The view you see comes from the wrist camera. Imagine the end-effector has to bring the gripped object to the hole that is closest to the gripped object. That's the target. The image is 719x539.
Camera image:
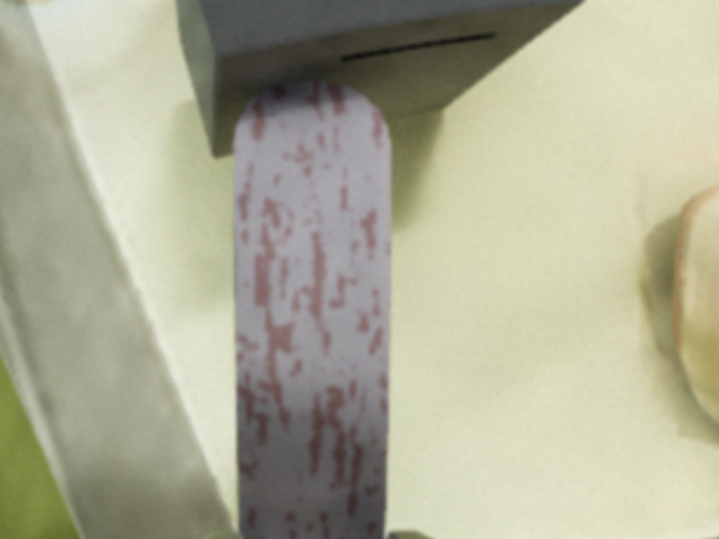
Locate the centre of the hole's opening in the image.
(420, 45)
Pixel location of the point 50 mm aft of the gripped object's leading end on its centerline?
(313, 465)
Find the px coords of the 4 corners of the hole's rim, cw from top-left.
(342, 57), (499, 32), (493, 37), (339, 62)
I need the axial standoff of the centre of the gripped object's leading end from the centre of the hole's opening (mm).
1.2 mm
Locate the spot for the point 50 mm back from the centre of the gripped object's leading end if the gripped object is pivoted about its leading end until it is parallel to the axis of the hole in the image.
(408, 454)
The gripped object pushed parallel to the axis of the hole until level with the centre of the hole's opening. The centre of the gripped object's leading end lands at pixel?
(310, 73)
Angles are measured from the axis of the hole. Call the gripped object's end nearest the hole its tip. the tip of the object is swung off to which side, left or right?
right
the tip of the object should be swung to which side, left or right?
left
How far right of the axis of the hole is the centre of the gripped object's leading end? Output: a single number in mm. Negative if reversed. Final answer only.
-14.3
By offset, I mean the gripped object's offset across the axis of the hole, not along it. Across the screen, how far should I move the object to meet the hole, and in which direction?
14.3 mm to the right
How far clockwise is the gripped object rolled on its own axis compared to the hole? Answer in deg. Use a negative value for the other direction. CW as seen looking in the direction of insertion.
2
